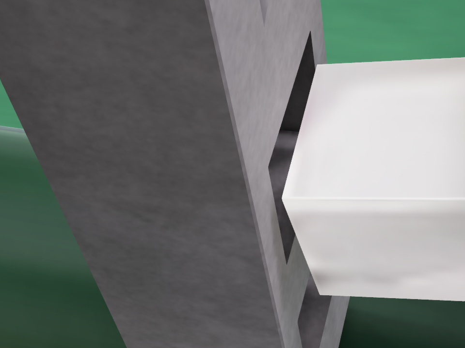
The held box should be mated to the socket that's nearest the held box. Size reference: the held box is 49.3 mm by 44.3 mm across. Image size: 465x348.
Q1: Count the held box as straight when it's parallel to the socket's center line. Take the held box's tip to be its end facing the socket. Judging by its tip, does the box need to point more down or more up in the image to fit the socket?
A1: up
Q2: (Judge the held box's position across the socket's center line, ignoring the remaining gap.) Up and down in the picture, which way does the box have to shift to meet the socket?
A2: Up
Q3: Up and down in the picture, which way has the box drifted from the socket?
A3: Down
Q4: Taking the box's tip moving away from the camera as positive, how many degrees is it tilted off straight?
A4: 6°
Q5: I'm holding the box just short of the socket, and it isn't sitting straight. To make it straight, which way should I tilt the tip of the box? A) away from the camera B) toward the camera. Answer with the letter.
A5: B
